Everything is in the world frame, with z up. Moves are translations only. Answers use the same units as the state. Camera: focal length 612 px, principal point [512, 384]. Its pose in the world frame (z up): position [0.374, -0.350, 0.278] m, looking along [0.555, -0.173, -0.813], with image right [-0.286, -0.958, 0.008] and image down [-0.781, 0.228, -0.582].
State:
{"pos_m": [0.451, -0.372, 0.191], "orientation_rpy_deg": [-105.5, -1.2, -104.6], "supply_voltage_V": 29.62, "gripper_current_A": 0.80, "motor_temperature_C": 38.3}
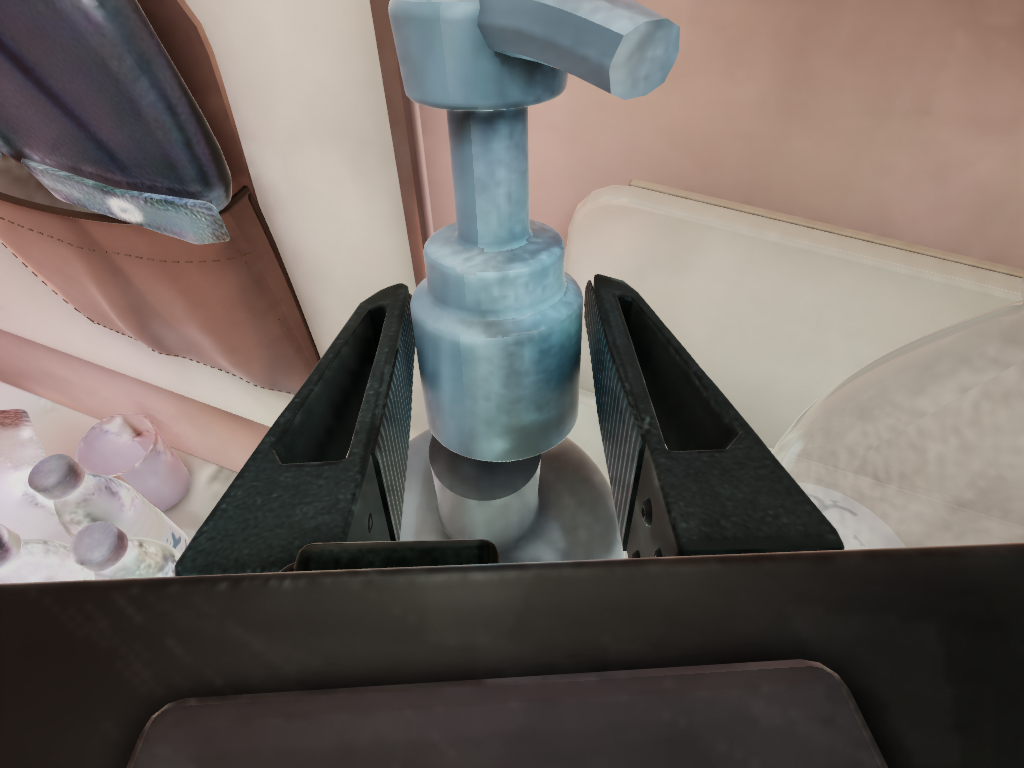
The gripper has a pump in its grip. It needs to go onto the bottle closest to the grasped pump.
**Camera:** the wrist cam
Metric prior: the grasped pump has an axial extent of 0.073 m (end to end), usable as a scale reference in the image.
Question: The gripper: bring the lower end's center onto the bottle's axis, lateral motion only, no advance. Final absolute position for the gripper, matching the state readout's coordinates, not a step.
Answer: [0.450, -0.368, 0.191]
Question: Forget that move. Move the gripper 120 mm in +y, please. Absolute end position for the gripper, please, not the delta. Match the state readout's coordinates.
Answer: [0.451, -0.252, 0.191]
